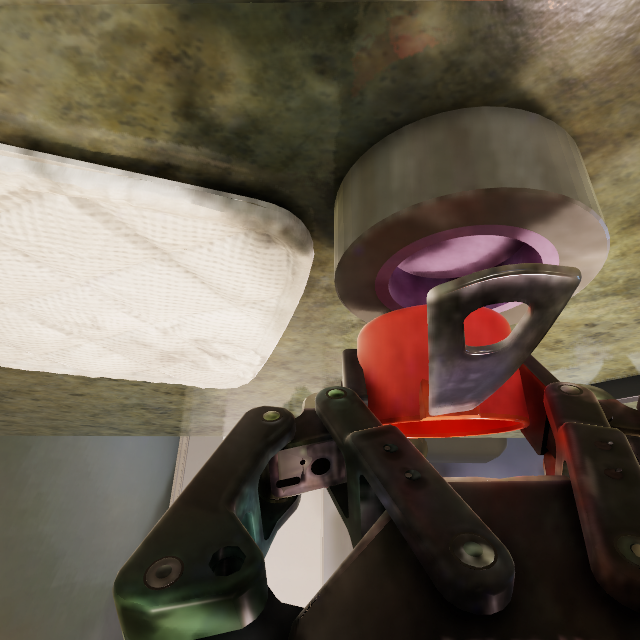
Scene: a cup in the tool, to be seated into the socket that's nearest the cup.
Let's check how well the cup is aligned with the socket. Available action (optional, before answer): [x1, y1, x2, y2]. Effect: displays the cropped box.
[200, 140, 550, 490]
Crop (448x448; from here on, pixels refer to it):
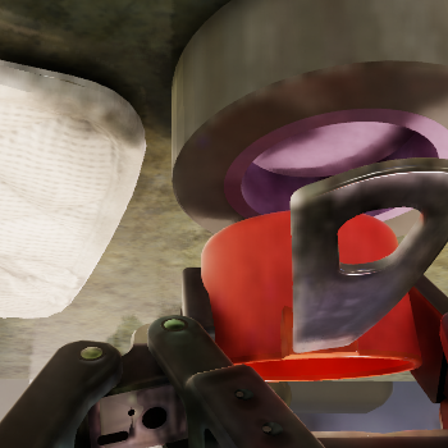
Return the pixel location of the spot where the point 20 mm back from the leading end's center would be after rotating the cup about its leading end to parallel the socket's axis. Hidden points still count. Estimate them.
(302, 308)
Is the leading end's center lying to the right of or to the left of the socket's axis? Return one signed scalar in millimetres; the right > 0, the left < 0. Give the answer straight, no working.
-13.1
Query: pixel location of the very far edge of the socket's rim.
(338, 224)
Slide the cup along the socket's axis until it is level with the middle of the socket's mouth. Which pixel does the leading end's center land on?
(288, 186)
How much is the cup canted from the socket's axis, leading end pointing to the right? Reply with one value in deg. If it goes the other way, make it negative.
0.8
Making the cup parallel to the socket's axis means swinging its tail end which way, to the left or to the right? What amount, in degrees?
0.8 deg right
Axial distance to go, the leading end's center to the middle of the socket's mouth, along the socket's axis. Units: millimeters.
16.8 mm
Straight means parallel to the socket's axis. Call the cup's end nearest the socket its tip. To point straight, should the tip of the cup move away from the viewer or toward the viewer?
away
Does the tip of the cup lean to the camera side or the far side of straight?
It leans to the camera side, by 7.6°.
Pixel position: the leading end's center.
(294, 238)
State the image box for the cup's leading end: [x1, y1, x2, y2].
[205, 204, 389, 264]
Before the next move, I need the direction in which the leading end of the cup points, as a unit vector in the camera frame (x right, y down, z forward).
[-0.01, -0.94, 0.34]
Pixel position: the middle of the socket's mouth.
(336, 181)
